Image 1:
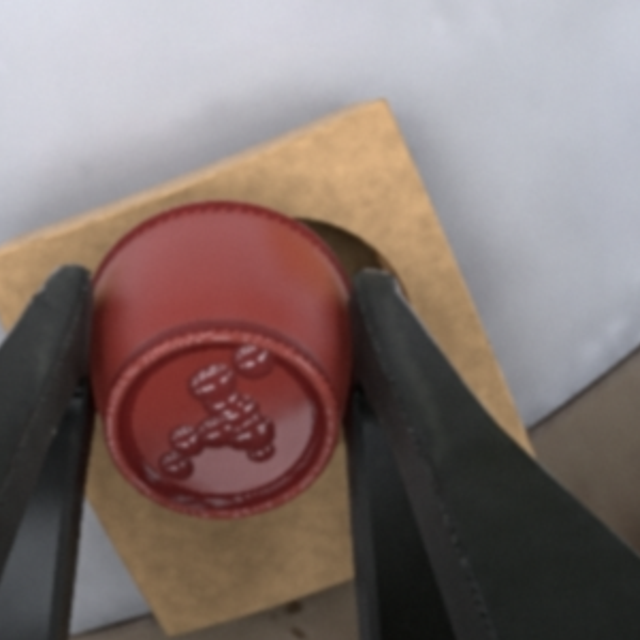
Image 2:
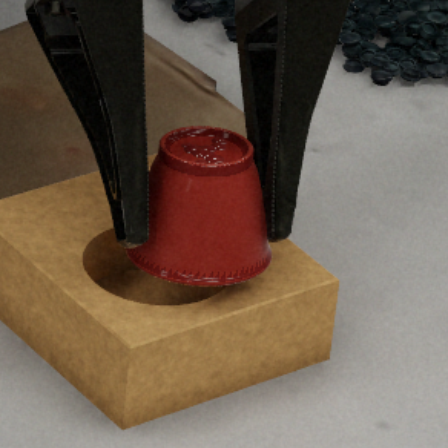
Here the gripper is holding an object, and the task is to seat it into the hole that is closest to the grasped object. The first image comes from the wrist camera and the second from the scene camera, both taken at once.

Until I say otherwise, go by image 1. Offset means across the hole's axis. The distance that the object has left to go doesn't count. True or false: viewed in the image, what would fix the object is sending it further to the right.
True
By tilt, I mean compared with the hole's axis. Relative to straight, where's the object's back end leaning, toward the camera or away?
It's leaning away from the camera.
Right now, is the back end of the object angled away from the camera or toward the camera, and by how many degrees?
Away from the camera, 6 degrees
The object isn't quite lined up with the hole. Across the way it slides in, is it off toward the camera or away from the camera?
toward
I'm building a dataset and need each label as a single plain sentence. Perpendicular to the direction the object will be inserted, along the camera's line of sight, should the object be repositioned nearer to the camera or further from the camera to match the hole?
It should be repositioned further from the camera.
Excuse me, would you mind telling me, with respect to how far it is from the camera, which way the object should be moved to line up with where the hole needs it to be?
Farther from the camera
